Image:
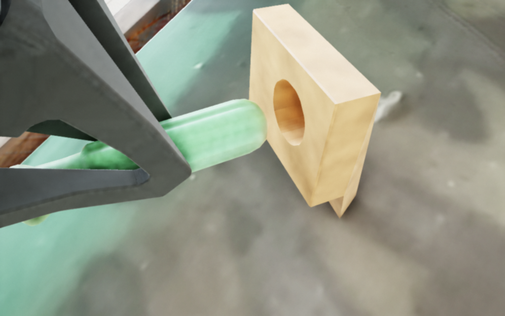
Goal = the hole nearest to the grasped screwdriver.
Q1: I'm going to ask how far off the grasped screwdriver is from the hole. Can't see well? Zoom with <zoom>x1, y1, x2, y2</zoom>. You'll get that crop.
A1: <zoom>70, 10, 350, 290</zoom>
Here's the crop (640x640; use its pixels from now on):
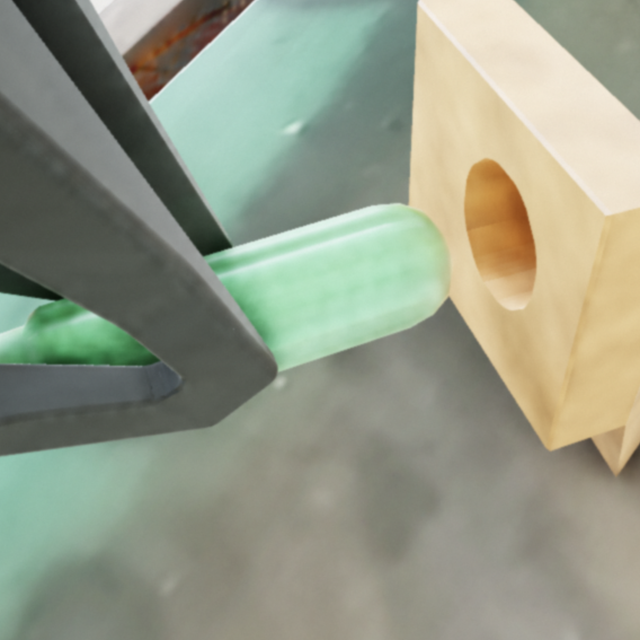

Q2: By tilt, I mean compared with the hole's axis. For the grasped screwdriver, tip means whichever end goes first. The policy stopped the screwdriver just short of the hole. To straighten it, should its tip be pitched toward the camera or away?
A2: Its tip should be pitched away from the camera.

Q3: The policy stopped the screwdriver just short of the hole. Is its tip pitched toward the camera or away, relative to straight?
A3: Its tip is pitched toward the camera.
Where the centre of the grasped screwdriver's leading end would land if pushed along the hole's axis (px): (489,238)
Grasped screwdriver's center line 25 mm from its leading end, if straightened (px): (289,289)
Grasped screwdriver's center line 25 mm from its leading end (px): (290,299)

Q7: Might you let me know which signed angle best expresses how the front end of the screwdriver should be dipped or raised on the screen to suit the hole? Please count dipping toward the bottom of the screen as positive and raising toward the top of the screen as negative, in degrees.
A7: +3°
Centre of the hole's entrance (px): (497,236)
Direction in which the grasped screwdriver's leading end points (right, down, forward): [0.93, -0.31, 0.21]
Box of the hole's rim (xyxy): [464, 158, 536, 310]
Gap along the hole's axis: 7.7 mm
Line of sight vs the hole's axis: 66 deg
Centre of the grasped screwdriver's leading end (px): (444,249)
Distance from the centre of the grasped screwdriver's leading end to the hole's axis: 3.4 mm
